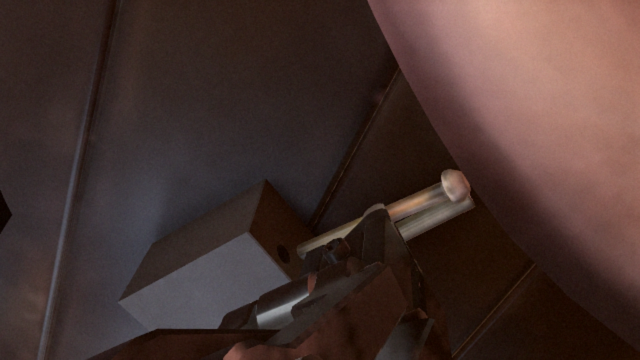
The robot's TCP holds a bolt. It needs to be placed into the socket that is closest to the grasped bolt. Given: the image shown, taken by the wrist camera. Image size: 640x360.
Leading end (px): (300, 252)
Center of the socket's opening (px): (283, 254)
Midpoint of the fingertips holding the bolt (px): (379, 211)
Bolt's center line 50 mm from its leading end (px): (450, 187)
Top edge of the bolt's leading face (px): (297, 245)
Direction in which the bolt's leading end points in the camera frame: [-0.81, 0.40, 0.42]
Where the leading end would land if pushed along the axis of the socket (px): (297, 254)

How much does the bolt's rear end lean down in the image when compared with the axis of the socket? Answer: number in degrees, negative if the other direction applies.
+2.8

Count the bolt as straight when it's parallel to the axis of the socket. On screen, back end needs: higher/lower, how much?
Higher, 2.8°

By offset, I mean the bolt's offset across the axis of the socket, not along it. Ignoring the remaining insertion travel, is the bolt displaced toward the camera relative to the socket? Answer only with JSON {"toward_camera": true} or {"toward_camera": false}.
{"toward_camera": false}

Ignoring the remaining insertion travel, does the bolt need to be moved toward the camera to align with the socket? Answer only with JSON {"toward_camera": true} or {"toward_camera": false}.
{"toward_camera": true}

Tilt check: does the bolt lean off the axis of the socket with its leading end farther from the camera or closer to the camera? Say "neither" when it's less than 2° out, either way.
Farther

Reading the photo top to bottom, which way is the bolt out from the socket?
Toward the bottom

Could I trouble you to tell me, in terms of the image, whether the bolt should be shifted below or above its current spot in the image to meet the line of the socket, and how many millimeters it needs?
Above, 1.9 mm
